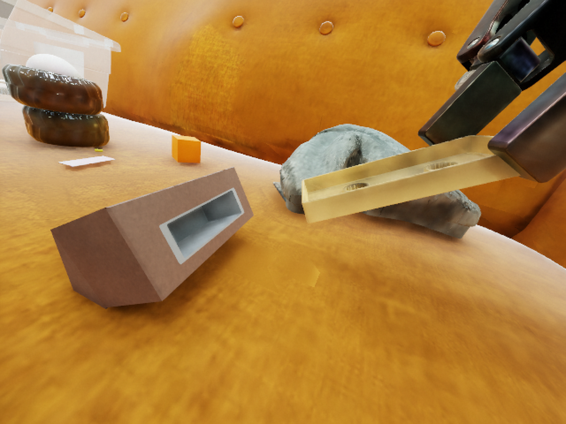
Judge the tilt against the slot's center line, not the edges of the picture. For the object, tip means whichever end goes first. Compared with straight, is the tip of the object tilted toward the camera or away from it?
The tip is tilted 10.2° toward the camera.

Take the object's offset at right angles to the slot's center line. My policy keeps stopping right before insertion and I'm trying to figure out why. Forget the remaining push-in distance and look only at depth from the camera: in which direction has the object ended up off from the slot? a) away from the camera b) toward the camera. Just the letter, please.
a
